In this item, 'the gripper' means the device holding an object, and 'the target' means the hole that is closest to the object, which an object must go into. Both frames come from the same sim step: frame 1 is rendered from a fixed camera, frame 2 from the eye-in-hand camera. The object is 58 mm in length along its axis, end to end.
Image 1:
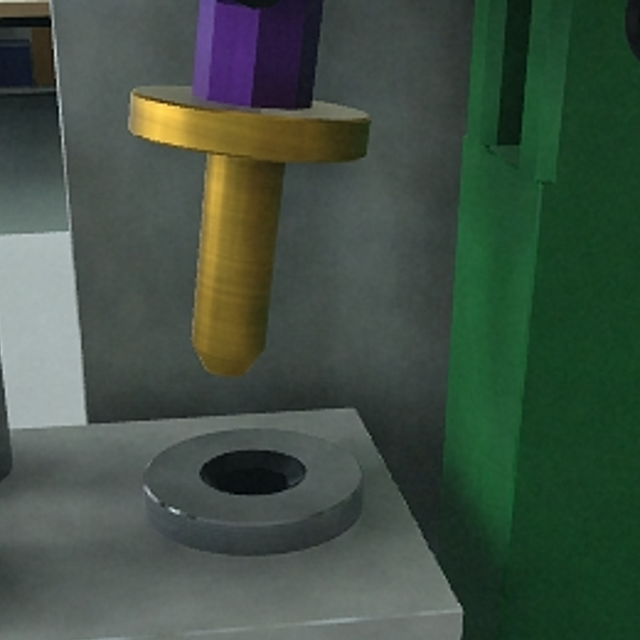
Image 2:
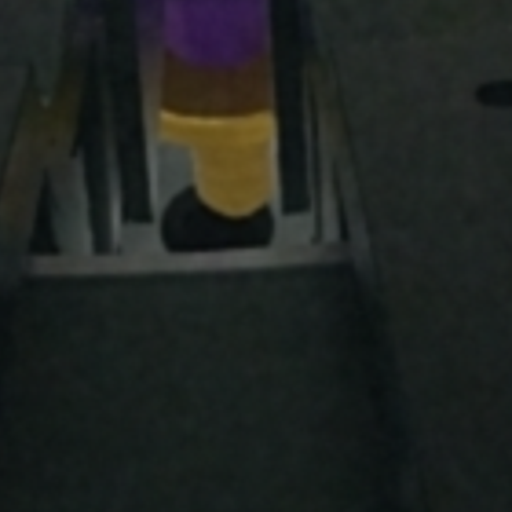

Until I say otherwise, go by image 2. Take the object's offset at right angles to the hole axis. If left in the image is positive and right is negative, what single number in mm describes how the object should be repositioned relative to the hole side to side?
+3 mm

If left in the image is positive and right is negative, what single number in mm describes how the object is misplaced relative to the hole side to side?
-3 mm

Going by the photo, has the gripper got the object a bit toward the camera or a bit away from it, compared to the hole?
A bit toward the camera, 5 mm.

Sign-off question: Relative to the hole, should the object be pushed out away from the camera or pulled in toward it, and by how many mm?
Out away from the camera, 5 mm

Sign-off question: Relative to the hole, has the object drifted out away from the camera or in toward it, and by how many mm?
In toward the camera, 5 mm

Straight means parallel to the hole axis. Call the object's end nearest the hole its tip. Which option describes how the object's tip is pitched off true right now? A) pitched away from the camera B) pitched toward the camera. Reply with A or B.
B

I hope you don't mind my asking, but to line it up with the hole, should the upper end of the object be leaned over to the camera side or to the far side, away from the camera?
Camera side

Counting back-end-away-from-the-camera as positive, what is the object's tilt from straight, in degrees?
8 degrees
